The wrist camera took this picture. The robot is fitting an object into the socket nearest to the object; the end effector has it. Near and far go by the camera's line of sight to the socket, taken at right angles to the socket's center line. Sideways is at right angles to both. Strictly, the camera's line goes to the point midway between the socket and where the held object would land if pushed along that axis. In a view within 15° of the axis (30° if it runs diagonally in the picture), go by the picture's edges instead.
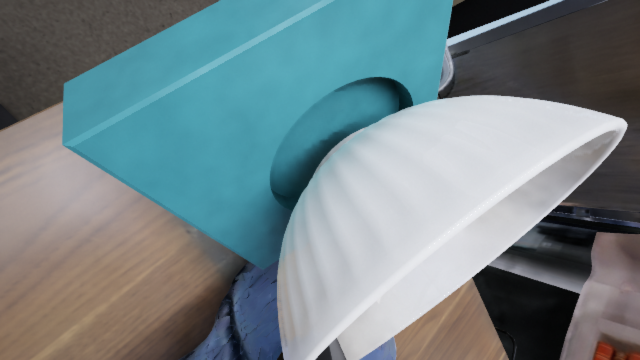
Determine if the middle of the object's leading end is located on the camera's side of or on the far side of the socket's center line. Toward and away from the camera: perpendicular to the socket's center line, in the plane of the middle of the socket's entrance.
far side

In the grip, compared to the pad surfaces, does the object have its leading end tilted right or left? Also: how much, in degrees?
15° left

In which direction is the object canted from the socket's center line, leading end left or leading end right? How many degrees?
1° left
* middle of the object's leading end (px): (356, 171)
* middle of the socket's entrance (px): (347, 155)
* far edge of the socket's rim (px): (371, 183)
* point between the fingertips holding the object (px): (315, 323)
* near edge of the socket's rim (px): (307, 109)
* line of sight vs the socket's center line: 56°
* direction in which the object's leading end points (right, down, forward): [-0.50, -0.66, 0.56]
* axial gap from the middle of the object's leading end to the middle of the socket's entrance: 2.0 mm
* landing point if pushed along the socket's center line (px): (354, 168)
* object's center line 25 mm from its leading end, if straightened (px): (387, 205)
